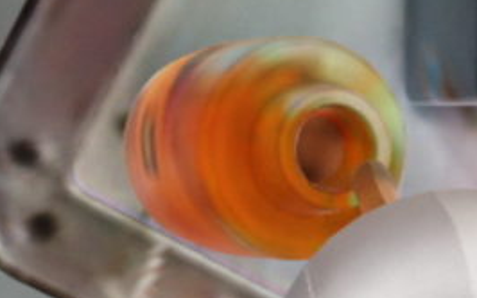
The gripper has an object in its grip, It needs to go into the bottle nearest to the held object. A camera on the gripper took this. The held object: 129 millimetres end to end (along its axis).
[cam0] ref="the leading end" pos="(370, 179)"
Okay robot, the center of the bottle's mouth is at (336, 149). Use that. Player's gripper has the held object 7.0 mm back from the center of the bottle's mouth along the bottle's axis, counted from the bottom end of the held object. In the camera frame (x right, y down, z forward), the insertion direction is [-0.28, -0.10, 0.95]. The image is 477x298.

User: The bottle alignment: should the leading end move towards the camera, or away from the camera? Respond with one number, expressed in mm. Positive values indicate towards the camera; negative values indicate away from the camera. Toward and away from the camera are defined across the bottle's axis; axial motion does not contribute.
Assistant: 4

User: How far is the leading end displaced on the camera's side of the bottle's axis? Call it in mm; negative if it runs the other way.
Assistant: -4

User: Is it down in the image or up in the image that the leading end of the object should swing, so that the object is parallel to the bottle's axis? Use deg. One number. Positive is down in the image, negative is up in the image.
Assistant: 10
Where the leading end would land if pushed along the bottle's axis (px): (357, 178)
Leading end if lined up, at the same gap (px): (349, 149)

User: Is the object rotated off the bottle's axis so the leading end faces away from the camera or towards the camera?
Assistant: Away

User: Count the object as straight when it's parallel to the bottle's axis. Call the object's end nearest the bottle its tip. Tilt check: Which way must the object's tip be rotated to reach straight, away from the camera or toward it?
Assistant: The tip must be rotated 13° toward the camera.
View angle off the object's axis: 12°
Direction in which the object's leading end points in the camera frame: [-0.05, -0.27, 0.96]
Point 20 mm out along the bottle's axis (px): (375, 149)
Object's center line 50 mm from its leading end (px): (406, 253)
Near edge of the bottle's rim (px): (294, 147)
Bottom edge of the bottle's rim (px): (334, 192)

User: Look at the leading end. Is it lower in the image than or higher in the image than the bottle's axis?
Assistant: Lower
